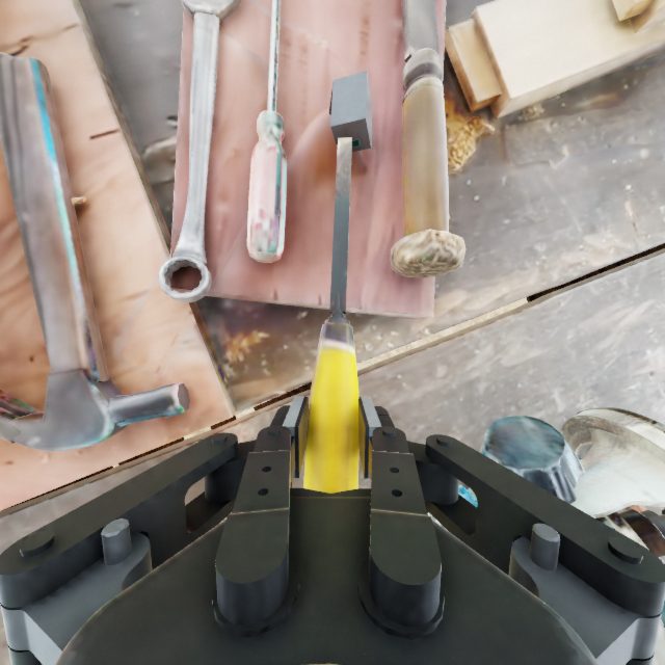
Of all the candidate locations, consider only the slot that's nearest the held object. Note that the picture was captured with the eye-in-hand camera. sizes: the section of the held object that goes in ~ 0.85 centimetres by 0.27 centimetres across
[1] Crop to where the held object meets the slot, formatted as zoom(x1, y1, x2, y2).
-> zoom(290, 80, 400, 190)
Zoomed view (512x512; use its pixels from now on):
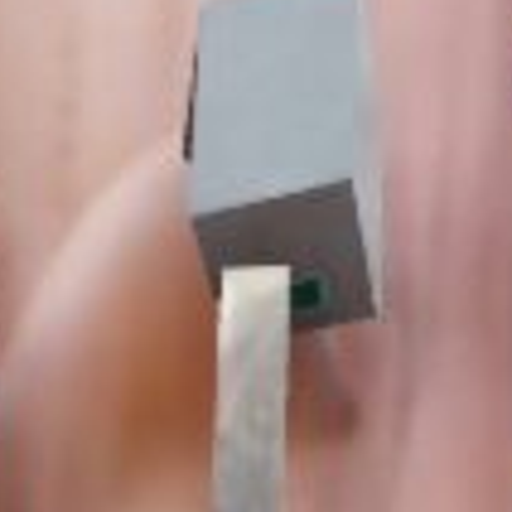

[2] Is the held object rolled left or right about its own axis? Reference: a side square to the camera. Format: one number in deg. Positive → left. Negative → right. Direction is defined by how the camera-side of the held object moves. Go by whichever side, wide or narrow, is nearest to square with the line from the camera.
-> 5

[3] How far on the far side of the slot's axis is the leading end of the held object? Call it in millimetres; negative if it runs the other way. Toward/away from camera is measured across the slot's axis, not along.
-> -8

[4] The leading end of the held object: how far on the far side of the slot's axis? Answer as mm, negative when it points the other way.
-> -8

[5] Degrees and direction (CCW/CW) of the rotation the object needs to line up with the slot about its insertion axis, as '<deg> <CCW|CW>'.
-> 11 CCW

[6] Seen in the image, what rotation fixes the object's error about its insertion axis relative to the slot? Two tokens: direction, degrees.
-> anticlockwise 11

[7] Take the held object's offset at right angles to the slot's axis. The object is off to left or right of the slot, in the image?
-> Left

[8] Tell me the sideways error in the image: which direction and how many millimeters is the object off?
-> Left, 4 mm

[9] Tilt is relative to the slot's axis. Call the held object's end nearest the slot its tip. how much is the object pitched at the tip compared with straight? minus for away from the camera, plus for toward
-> +5°
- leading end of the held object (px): (256, 269)
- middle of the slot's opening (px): (284, 300)
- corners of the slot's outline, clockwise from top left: (245, 295), (317, 279), (323, 305), (252, 320)
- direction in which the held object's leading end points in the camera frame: [0.04, -0.98, 0.18]
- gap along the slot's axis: 4 mm
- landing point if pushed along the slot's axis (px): (257, 245)
